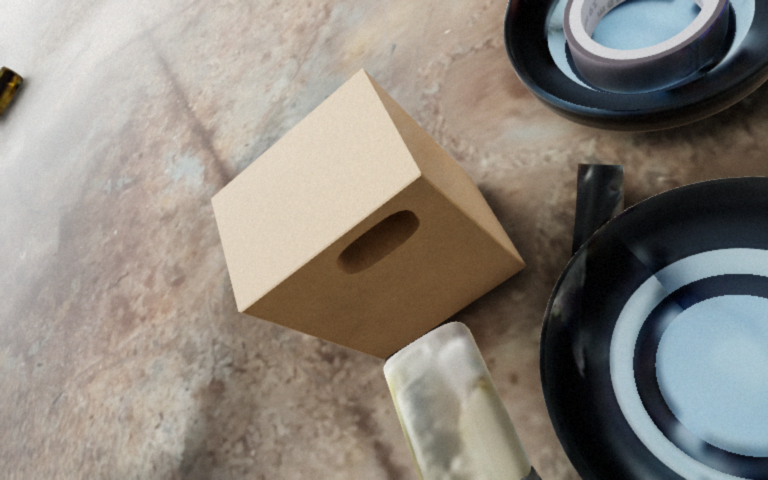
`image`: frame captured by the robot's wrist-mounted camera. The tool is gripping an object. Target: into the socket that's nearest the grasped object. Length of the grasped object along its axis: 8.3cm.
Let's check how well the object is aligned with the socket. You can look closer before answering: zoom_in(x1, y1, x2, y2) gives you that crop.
zoom_in(200, 70, 550, 420)
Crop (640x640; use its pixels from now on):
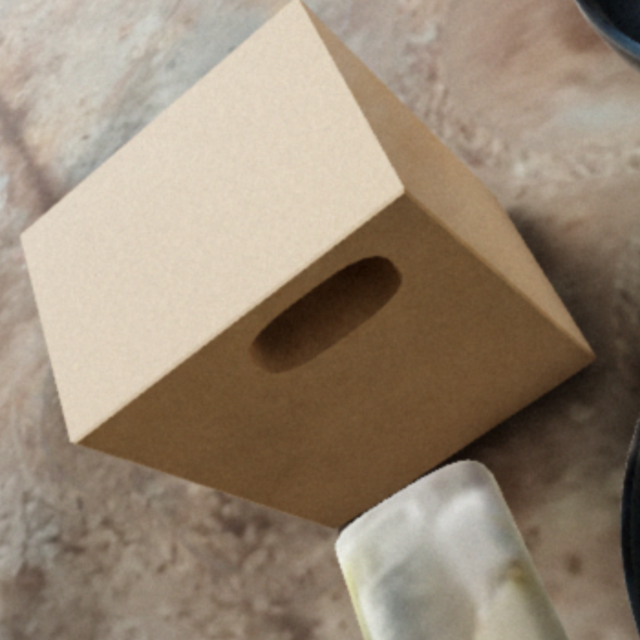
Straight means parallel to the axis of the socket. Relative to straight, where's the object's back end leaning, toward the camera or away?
It's leaning toward the camera.
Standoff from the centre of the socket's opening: 33.8 mm
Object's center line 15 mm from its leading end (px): (448, 603)
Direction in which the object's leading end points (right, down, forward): [-0.29, -0.71, 0.65]
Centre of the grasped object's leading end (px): (409, 505)
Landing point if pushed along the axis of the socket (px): (325, 318)
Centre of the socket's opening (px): (324, 317)
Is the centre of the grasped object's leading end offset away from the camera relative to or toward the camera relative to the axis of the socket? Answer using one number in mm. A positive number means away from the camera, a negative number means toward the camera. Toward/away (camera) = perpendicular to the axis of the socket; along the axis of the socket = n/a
0.4
